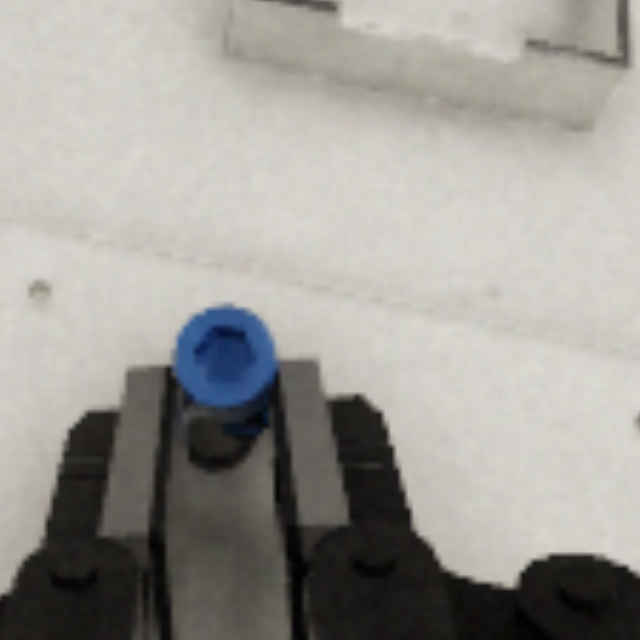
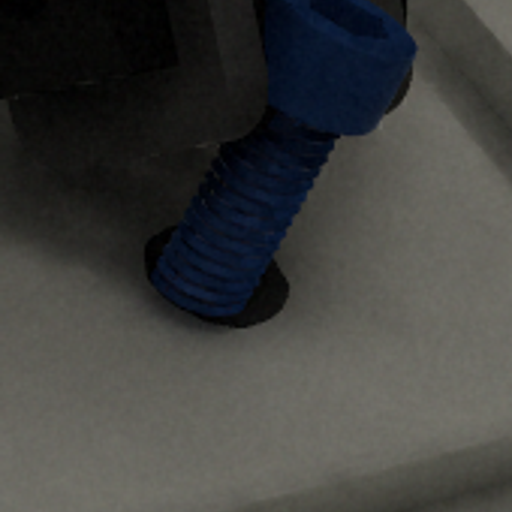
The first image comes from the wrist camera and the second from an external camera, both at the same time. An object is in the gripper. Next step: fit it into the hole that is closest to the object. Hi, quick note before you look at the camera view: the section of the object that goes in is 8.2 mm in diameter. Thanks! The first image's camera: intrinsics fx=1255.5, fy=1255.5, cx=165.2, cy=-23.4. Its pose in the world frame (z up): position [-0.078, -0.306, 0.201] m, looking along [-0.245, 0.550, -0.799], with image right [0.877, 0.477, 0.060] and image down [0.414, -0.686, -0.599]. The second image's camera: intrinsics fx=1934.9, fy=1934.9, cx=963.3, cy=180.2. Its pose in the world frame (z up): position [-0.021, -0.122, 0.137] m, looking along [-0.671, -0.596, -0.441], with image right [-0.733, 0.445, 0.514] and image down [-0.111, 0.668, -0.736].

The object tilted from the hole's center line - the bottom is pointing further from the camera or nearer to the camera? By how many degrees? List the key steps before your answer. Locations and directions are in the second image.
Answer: Bottom at [197, 290]
20 mm back along its center line: [304, 99]
If it were straight, that would be at [280, 116]
The difference has a component of 29.9 px further from the camera
At about 6.79 px/mm, that's 29.9 / 6.79 = 4.4 mm
Its rear end leans asin(4.4 / 20) = 13° that way, so its bottom points nearer to the camera
So: Nearer, 13 degrees
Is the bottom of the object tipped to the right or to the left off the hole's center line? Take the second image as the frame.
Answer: Left
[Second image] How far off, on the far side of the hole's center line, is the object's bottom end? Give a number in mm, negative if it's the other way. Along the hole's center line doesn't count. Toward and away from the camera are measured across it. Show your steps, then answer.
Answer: The second image: bottom at [197, 290], hole at [217, 274]
The first image: bottom at [244, 410], hole at [213, 425]
Let g be the gap along the axis, d the offset away from the second image's camera, and s the offset to the right in the second image
s ≈ -0.9 mm
In the second image it looks -1.9 mm out along the axis: 0.78 g + 0.63 d = -1.9
In the first image it looks 3.2 mm out along the axis: 0.31 g - 0.74 d + 0.6 s = 3.2
Solving: g = 1.2 mm, d = -4.5 mm
So: -4.5
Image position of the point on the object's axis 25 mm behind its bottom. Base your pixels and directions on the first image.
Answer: [224, 361]
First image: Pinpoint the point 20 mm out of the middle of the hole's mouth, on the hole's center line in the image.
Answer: [228, 376]
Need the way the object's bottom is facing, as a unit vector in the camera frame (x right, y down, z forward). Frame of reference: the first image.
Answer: [0.15, 0.53, 0.83]
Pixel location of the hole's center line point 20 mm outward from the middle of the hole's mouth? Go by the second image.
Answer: [299, 103]
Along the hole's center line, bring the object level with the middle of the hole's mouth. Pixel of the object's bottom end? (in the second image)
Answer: [192, 300]
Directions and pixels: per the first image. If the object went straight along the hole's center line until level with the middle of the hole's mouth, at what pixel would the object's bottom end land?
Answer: [243, 413]
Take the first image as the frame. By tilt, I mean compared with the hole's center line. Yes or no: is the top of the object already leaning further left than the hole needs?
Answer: yes
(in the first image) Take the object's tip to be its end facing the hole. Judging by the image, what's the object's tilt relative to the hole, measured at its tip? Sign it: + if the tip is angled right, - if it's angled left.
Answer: 10°
